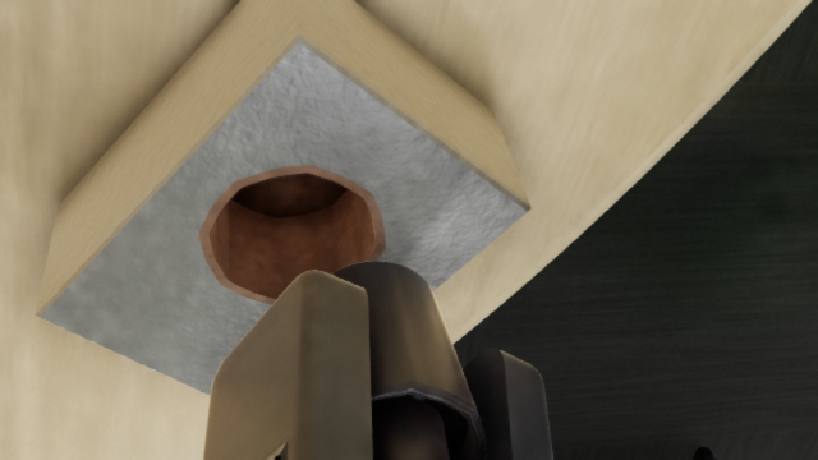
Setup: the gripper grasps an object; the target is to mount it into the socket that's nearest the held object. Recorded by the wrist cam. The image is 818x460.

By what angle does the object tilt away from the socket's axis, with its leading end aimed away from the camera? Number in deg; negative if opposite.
7

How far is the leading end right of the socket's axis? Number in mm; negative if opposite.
7.9

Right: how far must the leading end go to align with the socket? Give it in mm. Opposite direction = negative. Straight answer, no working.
-7.9

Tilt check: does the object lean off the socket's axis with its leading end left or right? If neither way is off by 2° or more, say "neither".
neither

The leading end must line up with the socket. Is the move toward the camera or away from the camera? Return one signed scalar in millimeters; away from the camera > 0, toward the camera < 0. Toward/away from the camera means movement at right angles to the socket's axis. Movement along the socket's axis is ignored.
-2.8

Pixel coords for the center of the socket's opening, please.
(294, 240)

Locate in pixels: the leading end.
(370, 314)

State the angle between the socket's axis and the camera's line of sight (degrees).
40°

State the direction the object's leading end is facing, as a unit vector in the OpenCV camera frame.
[-0.14, -0.55, 0.83]

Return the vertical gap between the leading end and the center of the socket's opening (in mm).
11.7 mm

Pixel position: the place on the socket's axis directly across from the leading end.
(300, 306)

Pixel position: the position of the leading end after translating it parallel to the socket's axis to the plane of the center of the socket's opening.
(359, 248)
